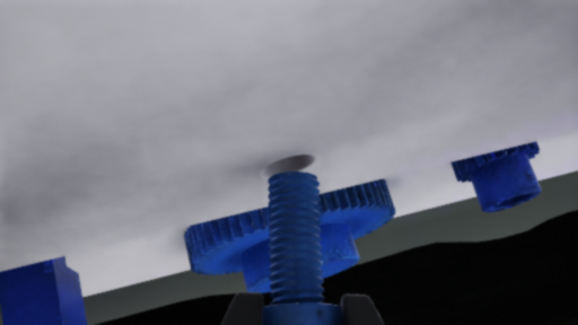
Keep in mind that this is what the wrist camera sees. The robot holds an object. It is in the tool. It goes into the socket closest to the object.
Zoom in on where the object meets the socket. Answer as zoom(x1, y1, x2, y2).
zoom(150, 5, 470, 325)
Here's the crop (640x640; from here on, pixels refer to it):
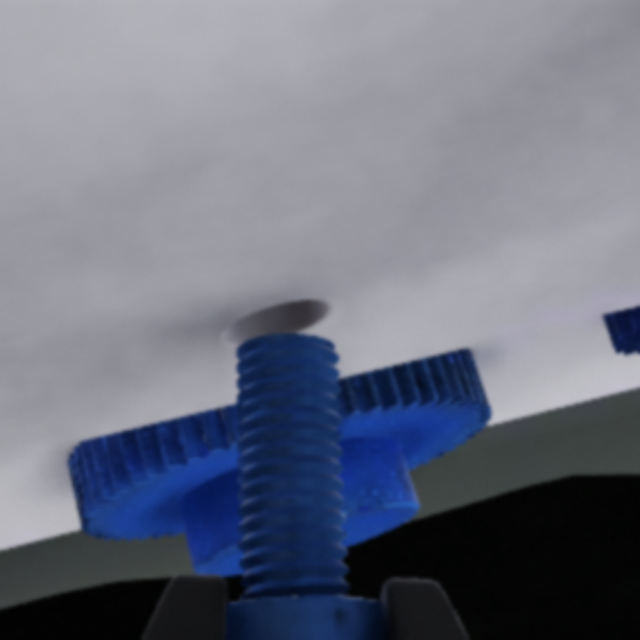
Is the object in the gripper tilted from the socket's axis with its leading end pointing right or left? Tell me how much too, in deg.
Right, 14°
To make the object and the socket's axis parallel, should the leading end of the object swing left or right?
Left
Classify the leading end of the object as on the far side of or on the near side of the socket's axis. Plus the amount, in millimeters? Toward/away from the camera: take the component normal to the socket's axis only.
Near side, 6.4 mm
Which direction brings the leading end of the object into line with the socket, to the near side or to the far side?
Far side
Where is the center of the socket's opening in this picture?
(276, 324)
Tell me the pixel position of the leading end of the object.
(287, 349)
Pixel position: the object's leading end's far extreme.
(291, 364)
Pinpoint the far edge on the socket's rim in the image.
(281, 339)
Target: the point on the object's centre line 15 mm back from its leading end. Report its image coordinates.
(294, 537)
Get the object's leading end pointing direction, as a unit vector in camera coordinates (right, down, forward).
[-0.03, -0.94, 0.33]
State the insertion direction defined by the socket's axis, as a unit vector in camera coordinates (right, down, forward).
[-0.27, -0.91, 0.31]
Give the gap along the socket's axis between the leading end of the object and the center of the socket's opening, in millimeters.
4.2 mm
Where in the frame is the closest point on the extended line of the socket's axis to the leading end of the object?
(290, 370)
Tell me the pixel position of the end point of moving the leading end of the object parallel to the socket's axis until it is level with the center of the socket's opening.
(273, 301)
